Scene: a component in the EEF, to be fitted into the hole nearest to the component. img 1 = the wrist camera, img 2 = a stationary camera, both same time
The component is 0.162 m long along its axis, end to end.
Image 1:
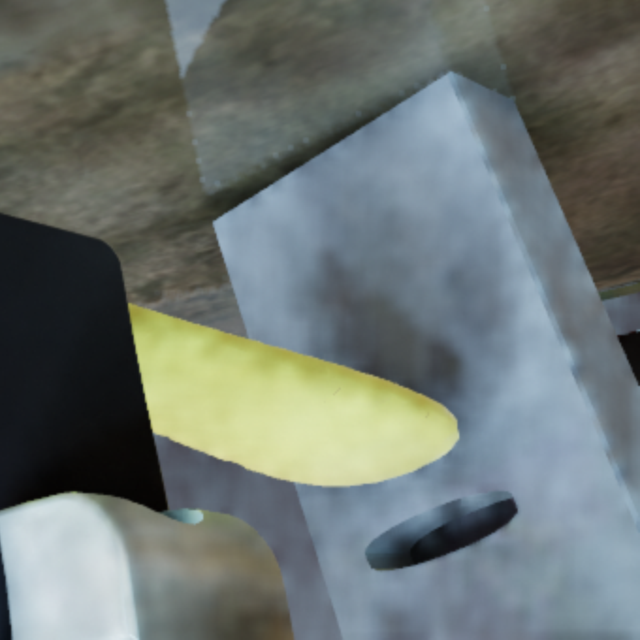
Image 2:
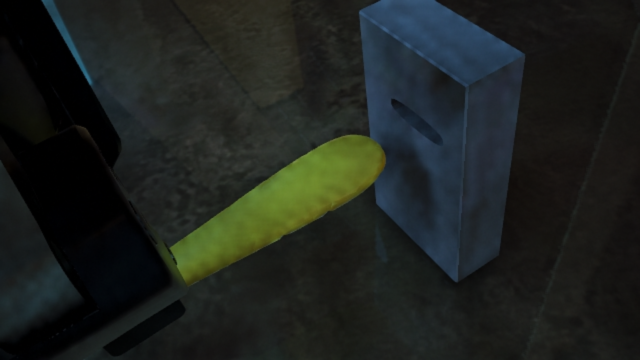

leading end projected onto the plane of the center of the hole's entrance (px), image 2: (404,130)
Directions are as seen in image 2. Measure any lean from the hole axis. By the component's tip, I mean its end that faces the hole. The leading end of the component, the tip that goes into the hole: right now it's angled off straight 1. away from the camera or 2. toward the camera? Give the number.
2
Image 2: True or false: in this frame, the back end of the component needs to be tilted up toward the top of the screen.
True
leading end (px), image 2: (378,144)
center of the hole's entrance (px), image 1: (438,531)
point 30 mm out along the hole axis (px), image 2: (327,170)
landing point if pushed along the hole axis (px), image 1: (455,464)
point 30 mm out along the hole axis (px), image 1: (304,529)
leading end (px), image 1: (418,460)
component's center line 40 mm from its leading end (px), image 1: (215,397)
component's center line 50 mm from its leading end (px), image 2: (231,239)
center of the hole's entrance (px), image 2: (416,121)
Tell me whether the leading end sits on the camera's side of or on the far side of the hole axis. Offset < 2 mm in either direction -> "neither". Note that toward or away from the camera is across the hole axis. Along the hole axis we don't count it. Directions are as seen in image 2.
far side
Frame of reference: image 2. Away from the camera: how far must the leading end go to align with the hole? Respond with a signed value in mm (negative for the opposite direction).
-9.2
